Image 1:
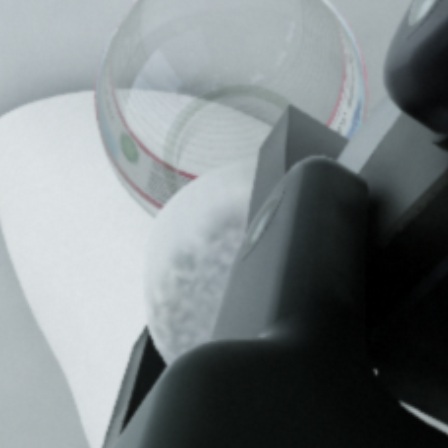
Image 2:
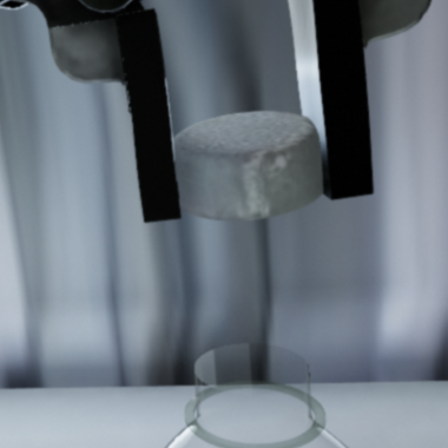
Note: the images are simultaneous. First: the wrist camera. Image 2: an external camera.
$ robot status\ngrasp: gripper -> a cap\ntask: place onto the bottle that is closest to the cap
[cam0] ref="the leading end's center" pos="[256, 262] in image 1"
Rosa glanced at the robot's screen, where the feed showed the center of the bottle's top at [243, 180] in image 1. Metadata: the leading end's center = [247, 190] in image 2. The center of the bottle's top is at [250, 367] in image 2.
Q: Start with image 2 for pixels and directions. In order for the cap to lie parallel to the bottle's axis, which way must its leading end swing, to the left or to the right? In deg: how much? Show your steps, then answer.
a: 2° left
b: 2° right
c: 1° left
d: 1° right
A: Leading end at [247, 190]
10 mm back along its center line: [242, 141]
If it were straight, that would be at [244, 139]
The difference has a component of 2.1 px to the left
At about 5.56 px/mm, that's 2.1 / 5.56 = 0.4 mm
Its back end leans asin(0.4 / 10) = 2° that way, so its leading end points to the right
Final answer: a
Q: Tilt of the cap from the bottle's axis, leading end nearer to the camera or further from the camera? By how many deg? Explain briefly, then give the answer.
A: If it were straight, the cap would be seen about 75° from end-on
It's seen about 67° from end-on
Its back end leans 75 - 67 = 8° nearer to the camera, so its leading end points further from the camera
Final answer: further, 8°
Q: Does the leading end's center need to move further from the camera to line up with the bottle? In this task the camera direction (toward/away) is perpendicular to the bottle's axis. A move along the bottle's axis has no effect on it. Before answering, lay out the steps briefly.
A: Image 2: leading end at [247, 190], bottle at [250, 367]
Image 1: leading end at [256, 262], bottle at [243, 180]
Let g be the gap along the axis, d the offset away from image 2's camera, and s the offset to the right in image 2
s ≈ 1.6 mm
In image 2 it looks 33.4 mm out along the axis: 0.89 g + 0.46 d = 33.4
In image 1 it looks 10.3 mm out along the axis: 0.33 g - 0.65 d - 0.68 s = 10.3
Solving: g = 36.9 mm, d = 1.2 mm
Final answer: no
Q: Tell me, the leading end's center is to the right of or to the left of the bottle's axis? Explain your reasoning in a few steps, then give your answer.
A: Leading end at [247, 190], bottle at [250, 367]
Gap along the axis ≈ 36.9 mm
Pushed straight on, it lands at [258, 364]
Its miss has a component of 8.2 px to the right
Scale that way ≈ 5.14 px/mm
Offset = 8.2 / 5.14 = 1.6 mm
Final answer: right
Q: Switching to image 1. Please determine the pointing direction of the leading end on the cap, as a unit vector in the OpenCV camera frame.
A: [-0.17, -0.47, 0.87]
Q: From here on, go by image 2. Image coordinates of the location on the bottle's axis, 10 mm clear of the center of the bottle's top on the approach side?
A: [247, 322]
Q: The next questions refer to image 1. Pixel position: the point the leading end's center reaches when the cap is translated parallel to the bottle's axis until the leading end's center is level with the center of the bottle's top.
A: [242, 169]
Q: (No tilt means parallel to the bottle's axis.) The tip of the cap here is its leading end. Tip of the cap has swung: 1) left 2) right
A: 1
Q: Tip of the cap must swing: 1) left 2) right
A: 2
